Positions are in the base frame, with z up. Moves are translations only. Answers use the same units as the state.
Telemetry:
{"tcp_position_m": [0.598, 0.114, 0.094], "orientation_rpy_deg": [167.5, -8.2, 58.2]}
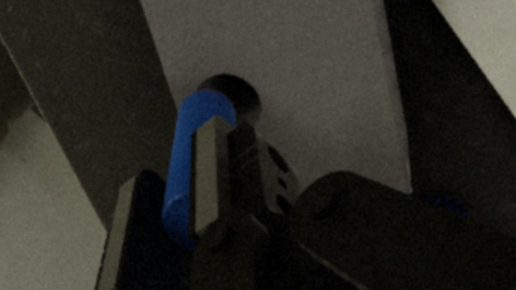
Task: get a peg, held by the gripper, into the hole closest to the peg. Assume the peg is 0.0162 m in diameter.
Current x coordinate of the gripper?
0.598 m

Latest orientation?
[167.5, -8.2, 58.2]

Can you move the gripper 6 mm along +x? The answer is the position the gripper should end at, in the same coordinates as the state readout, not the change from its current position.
[0.604, 0.114, 0.094]
